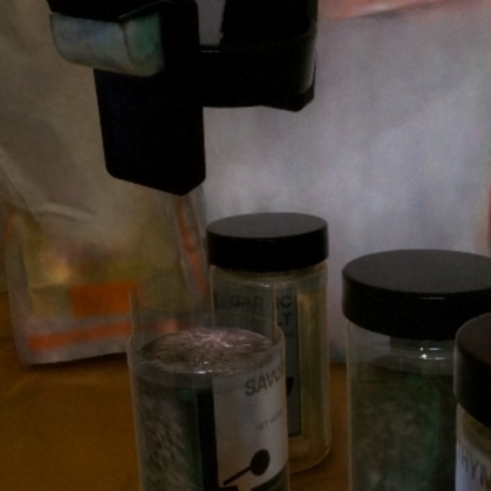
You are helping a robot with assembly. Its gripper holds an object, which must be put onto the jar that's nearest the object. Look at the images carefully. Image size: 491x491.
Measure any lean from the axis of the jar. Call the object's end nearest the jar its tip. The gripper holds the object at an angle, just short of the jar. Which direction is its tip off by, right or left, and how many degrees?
Left, 6.2 degrees
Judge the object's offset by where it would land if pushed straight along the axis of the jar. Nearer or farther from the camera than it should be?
nearer
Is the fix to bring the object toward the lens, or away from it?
Away from the lens, 22.5 mm.
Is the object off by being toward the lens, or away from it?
Toward the lens, 22.5 mm.
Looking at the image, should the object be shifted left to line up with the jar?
Yes
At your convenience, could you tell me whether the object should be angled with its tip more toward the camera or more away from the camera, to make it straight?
Toward
